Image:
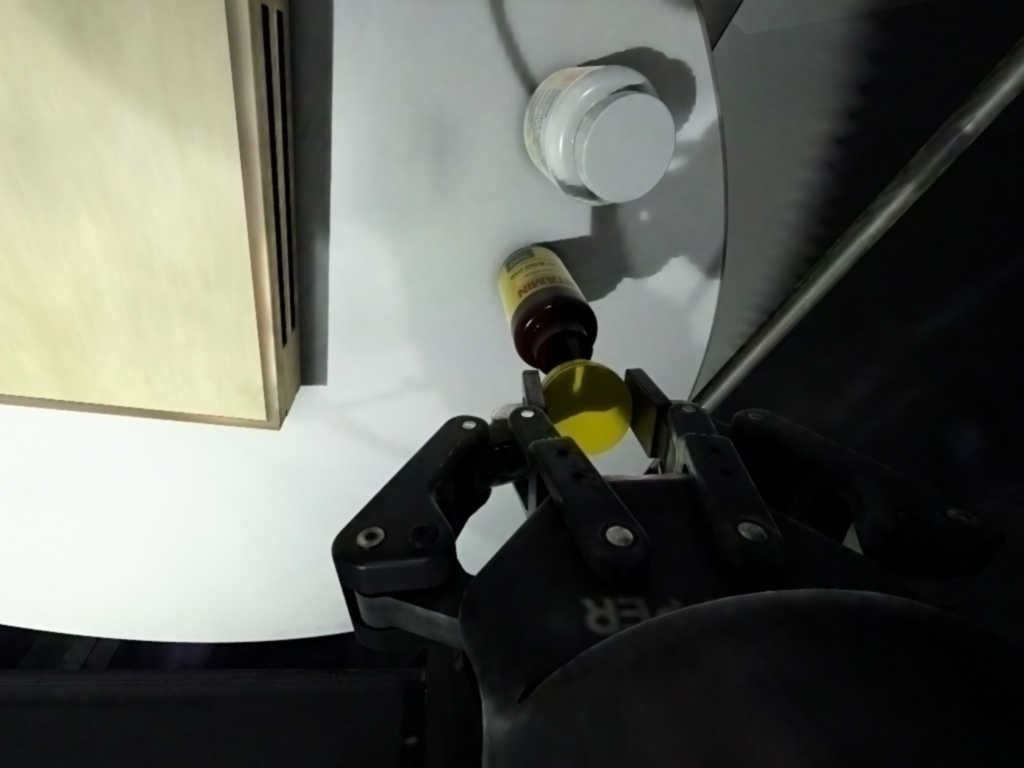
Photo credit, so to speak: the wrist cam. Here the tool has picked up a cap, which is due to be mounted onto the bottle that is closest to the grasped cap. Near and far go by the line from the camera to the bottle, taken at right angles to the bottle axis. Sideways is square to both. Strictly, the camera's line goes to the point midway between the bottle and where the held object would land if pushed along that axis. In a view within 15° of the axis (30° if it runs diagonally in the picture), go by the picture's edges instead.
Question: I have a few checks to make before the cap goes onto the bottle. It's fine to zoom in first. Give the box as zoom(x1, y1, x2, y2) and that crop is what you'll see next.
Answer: zoom(430, 260, 640, 470)
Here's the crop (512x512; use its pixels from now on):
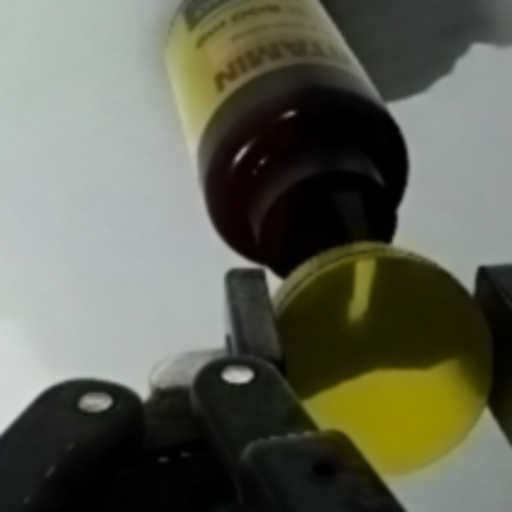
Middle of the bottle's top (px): (328, 231)
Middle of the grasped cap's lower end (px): (365, 350)
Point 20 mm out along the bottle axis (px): (351, 284)
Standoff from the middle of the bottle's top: 47.9 mm
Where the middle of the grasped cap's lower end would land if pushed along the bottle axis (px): (306, 210)
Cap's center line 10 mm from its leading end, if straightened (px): (380, 387)
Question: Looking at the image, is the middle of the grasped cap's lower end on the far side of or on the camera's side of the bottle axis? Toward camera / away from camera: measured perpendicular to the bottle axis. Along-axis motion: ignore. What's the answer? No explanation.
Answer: Camera's side
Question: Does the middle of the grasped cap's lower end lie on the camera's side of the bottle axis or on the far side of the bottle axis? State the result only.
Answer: Camera's side
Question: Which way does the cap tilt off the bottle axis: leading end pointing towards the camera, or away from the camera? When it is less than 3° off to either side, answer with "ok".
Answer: Away
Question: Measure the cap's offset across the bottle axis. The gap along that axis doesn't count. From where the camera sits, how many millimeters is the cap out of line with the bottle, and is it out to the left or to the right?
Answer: 2.6 mm, to the left
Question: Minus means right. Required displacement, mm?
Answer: -2.6 mm
